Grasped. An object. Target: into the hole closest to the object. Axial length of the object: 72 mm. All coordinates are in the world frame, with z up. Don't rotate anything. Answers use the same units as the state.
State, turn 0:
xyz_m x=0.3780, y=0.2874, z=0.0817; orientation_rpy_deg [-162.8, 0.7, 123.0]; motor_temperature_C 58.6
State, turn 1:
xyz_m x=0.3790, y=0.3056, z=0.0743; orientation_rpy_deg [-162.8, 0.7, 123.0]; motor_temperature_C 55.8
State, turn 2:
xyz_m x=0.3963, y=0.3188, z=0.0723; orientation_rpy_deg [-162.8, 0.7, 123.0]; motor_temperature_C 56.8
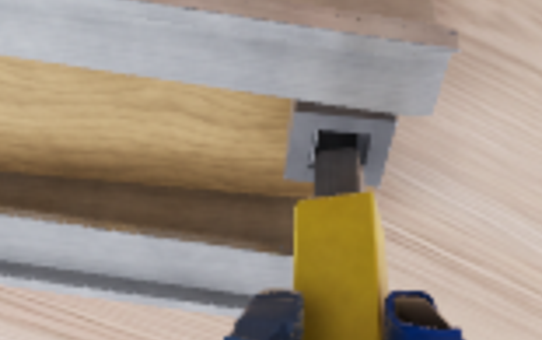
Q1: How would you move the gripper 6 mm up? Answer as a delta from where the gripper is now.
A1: x=0.0000, y=0.0000, z=0.0060
